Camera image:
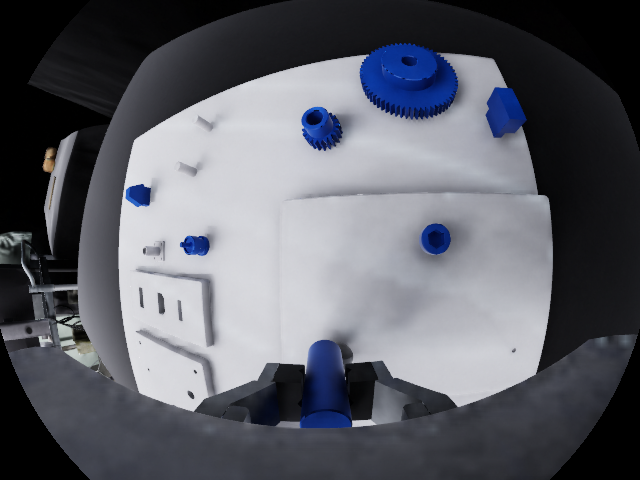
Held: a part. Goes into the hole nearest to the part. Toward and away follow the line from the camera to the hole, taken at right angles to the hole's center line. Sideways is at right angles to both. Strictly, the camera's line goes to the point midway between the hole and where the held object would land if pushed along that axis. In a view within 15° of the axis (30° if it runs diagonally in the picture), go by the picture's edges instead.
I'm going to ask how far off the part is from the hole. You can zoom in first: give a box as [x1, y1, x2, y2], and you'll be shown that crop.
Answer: [240, 290, 400, 450]
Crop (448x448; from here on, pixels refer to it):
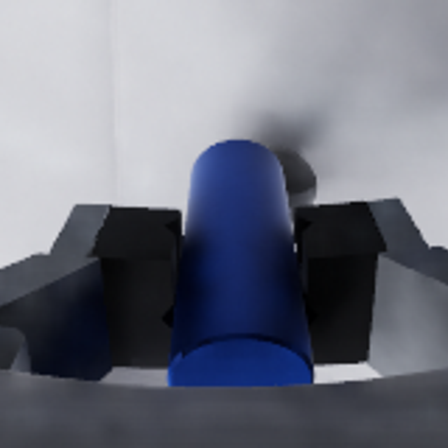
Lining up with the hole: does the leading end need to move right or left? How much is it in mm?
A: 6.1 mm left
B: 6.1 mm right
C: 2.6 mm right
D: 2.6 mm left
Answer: B
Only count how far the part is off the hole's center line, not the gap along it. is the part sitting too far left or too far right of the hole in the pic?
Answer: too far left
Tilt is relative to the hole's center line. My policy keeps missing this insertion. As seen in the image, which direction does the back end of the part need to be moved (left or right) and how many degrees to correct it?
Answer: Left, 17 degrees
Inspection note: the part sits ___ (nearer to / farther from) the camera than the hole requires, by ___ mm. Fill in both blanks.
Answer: Nearer to, 1.6 mm
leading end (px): (236, 177)
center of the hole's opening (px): (271, 186)
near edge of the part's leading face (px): (257, 141)
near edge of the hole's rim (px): (292, 151)
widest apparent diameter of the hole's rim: 91 px
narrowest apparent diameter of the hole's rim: 78 px
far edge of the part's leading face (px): (217, 211)
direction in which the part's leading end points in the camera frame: [0.01, -0.02, 1.00]
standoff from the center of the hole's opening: 6.5 mm
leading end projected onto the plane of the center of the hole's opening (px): (246, 163)
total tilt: 17 degrees
